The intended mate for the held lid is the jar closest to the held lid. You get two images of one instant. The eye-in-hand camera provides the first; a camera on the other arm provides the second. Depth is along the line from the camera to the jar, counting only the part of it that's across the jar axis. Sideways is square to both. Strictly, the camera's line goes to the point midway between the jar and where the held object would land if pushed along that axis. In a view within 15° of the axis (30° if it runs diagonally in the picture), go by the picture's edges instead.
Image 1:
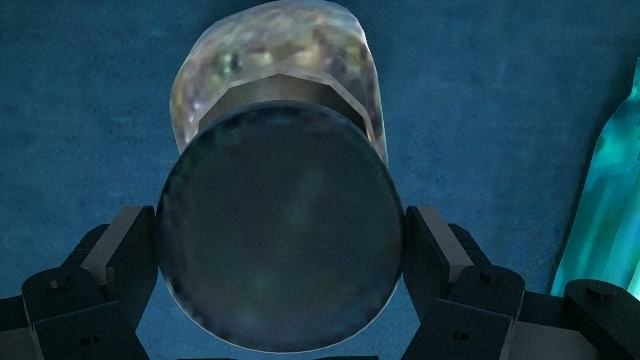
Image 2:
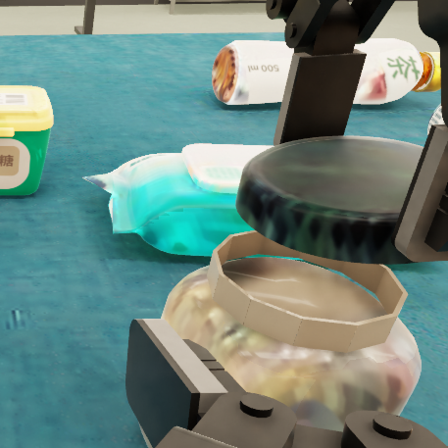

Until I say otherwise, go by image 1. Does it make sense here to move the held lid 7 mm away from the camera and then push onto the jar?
Not yet. That move goes the wrong way. Swing the held lid's back end 4.9 degrees away from the camera, pivoting on its leading end. Move the held lid 7 mm towards the camera. Then slide it straight on.

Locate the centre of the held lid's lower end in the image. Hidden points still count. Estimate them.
(284, 221)

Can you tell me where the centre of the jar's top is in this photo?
(283, 167)

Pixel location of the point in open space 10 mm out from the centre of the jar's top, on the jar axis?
(282, 179)

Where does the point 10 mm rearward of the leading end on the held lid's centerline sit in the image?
(284, 235)

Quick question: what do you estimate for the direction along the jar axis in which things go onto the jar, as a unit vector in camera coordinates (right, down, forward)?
[-0.06, -0.37, 0.93]

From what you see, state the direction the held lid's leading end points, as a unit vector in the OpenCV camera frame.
[-0.06, -0.29, 0.95]

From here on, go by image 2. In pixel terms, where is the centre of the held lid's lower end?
(345, 210)

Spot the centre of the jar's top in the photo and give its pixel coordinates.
(305, 271)

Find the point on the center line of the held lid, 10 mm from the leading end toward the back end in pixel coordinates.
(352, 184)

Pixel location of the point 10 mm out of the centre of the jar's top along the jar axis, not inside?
(313, 247)

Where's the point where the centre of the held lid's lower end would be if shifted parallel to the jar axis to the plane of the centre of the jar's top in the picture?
(323, 270)

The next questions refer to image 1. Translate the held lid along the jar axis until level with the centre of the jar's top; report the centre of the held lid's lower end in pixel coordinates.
(284, 187)
